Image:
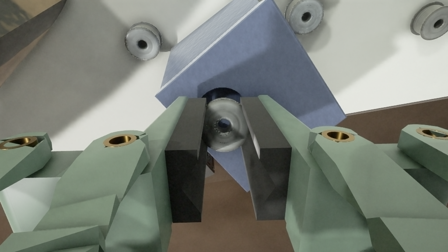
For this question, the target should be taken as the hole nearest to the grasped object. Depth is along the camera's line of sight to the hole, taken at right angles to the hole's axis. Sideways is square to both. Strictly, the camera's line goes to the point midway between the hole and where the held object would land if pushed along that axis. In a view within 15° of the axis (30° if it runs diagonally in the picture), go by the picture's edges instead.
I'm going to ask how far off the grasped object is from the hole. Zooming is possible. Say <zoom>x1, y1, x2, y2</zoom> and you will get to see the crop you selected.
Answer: <zoom>160, 80, 280, 200</zoom>
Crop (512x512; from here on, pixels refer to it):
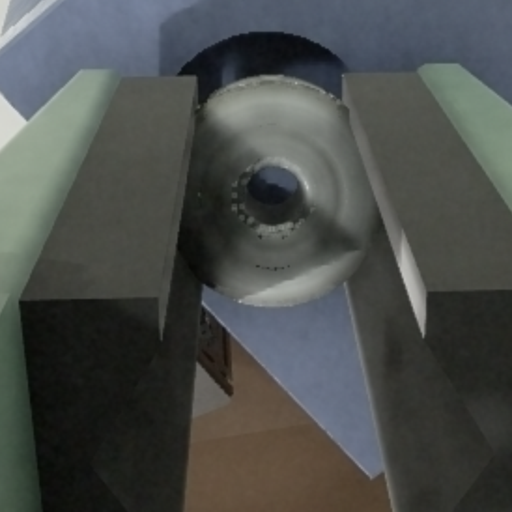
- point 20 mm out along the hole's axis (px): (288, 201)
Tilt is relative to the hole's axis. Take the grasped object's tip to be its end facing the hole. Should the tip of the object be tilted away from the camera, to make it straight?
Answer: No
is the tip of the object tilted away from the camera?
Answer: yes
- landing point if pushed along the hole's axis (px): (263, 158)
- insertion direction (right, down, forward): [-0.12, -0.33, 0.94]
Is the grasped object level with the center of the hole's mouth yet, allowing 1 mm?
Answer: no
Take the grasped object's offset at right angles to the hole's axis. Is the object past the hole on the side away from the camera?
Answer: Yes
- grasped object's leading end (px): (271, 178)
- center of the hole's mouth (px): (264, 142)
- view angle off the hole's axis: 18°
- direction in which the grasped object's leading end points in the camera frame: [-0.02, -0.17, 0.98]
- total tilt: 11°
